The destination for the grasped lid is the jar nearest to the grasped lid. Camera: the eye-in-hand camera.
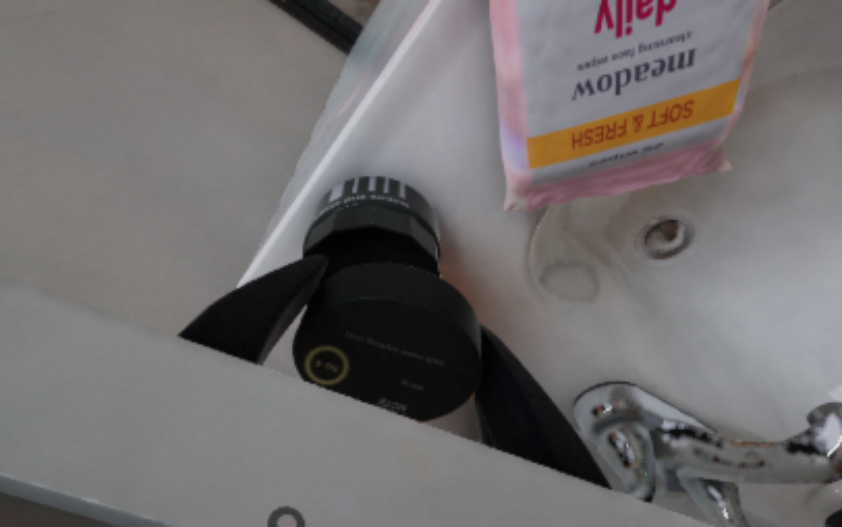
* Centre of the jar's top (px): (369, 284)
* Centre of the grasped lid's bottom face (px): (392, 329)
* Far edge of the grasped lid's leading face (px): (387, 383)
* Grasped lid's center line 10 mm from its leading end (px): (388, 348)
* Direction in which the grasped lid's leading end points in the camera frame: [0.10, -0.52, 0.85]
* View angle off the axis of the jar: 42°
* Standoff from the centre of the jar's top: 0.0215 m
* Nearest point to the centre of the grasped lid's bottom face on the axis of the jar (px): (365, 319)
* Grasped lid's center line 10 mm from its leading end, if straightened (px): (391, 348)
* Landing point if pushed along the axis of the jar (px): (393, 293)

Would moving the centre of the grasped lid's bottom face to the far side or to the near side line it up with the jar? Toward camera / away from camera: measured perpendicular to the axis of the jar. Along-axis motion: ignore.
Near side

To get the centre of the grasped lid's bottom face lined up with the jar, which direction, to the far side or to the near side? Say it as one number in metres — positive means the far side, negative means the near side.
-0.0049
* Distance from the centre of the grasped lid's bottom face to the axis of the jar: 0.0122 m
